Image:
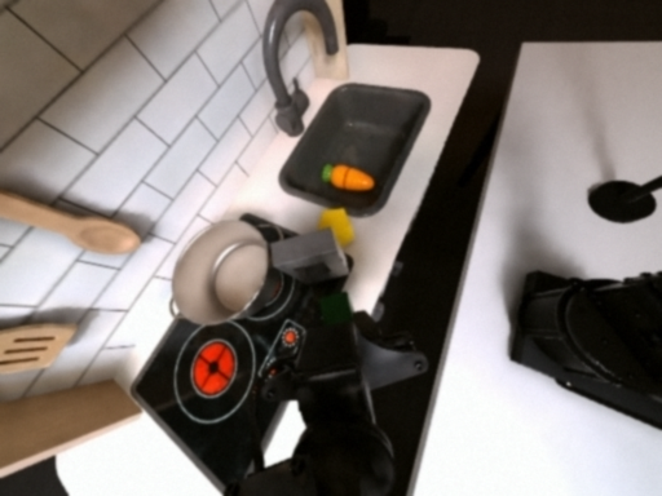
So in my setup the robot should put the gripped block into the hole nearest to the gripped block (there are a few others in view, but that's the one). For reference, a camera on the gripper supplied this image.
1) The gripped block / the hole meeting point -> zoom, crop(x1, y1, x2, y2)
crop(260, 220, 390, 350)
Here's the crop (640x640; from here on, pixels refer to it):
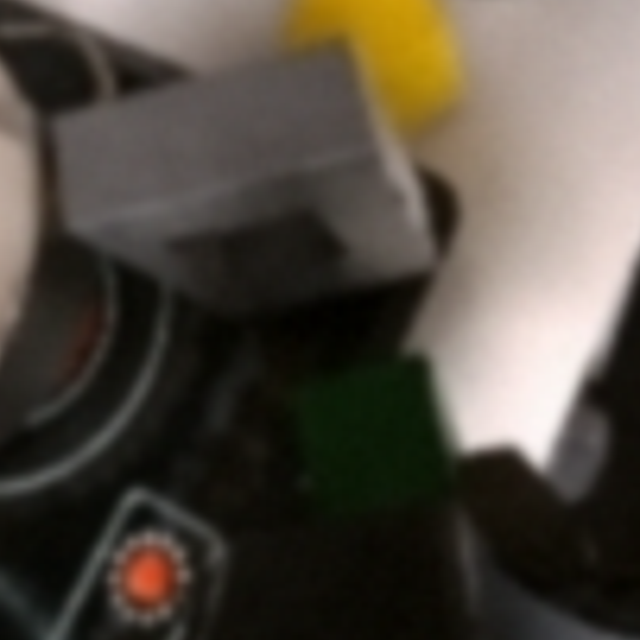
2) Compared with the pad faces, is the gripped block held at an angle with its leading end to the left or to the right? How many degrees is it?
Left, 1.3°
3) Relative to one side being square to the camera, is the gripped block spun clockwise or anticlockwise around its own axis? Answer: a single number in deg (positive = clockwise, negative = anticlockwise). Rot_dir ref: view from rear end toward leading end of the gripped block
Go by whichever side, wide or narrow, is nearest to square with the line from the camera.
-7.8
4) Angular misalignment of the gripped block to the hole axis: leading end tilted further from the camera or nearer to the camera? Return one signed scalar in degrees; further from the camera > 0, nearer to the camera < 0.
5.2
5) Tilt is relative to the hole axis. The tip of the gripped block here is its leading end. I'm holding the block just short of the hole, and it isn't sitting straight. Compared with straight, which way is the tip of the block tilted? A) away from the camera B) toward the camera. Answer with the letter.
A
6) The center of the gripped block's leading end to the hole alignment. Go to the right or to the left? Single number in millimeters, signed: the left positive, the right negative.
16.6
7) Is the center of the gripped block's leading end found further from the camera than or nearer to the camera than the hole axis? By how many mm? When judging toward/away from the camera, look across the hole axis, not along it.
Can't tell exactly from this view: probably between 2.0 mm nearer and 17.0 mm further. I'd look again from closer, or from another side.
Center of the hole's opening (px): (264, 248)
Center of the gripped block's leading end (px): (374, 387)
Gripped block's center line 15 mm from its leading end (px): (391, 463)
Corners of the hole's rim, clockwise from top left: (159, 242), (308, 203), (353, 254), (229, 285)
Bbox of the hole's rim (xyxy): [159, 203, 353, 285]
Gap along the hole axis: 31.3 mm
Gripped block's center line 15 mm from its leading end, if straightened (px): (391, 464)
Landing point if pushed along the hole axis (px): (343, 240)
